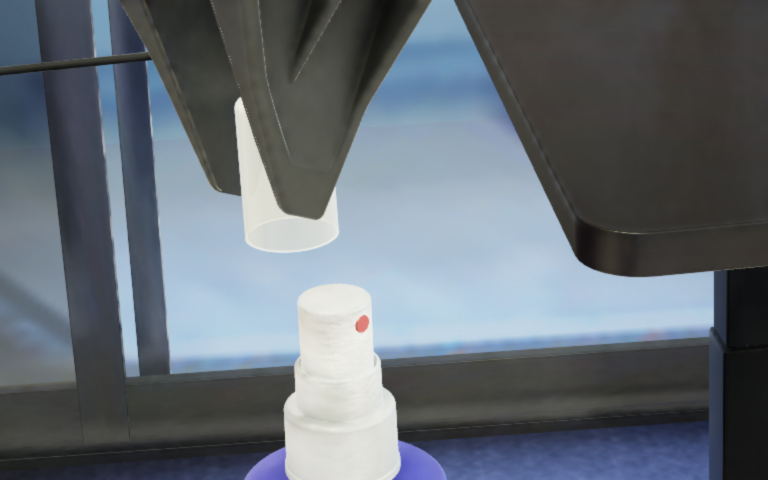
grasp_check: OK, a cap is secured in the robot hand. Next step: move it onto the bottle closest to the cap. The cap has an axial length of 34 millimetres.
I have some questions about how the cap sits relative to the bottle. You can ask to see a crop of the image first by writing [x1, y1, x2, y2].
[160, 110, 430, 380]
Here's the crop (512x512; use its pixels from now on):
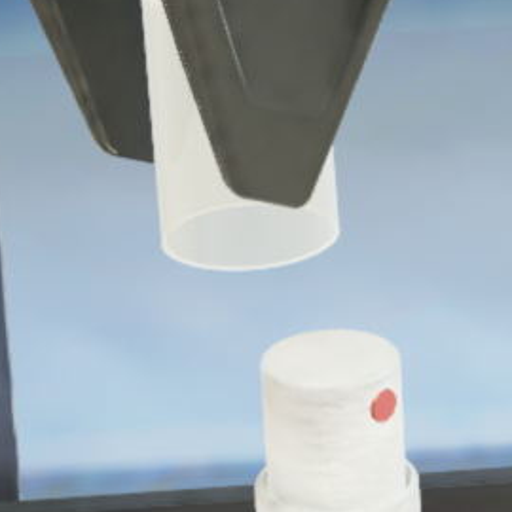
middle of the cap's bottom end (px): (250, 236)
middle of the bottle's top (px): (330, 354)
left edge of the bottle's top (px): (259, 359)
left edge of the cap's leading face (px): (161, 243)
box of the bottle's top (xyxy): [261, 326, 399, 384]
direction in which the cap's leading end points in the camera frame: [0.06, 0.92, 0.38]
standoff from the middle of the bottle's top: 14 mm
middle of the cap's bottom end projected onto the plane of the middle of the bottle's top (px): (257, 336)
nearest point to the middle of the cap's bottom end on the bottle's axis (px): (323, 253)
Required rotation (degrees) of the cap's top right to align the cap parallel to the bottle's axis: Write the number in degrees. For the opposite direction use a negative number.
1
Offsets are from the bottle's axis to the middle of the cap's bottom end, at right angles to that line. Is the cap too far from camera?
Yes
